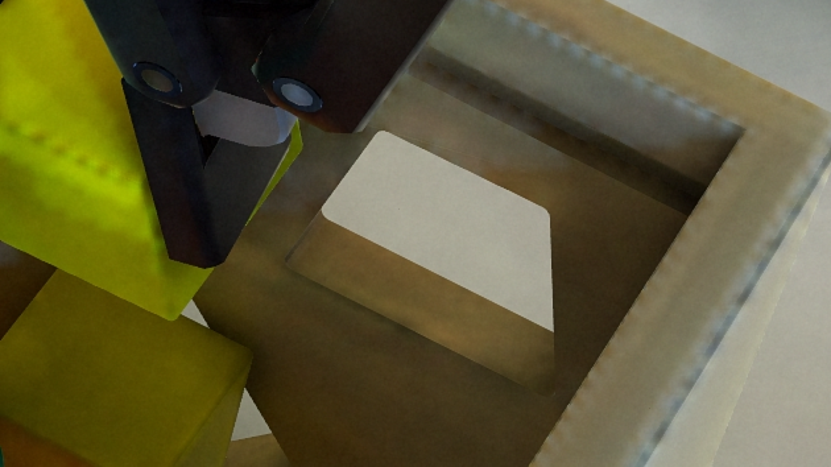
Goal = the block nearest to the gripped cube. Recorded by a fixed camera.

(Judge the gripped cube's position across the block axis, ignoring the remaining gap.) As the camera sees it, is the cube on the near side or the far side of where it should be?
the near side
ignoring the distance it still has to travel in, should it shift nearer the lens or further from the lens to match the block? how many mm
further from the lens, 5 mm
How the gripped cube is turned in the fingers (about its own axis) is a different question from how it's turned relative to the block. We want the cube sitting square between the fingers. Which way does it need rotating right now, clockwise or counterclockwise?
It needs rotating counterclockwise, by 7°.
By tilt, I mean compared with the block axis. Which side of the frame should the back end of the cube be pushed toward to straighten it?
Right
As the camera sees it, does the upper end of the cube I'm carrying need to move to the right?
Yes
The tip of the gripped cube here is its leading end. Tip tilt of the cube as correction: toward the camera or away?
As correction, the tip should be tilted 10° toward the camera.
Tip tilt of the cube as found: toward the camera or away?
As found, the tip is tilted 10° away from the camera.
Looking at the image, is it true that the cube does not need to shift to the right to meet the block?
No
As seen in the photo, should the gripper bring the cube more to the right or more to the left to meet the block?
It should bring it more to the right.
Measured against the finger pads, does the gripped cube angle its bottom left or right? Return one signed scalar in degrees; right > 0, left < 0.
0
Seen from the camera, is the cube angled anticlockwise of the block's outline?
No
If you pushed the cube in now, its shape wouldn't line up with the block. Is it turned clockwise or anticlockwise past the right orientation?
It's turned clockwise past it.
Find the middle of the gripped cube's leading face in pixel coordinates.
(140, 188)
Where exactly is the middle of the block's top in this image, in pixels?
(109, 370)
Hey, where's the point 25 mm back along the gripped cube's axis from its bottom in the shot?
(111, 68)
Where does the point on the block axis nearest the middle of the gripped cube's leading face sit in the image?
(159, 162)
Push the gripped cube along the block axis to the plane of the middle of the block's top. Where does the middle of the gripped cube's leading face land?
(91, 396)
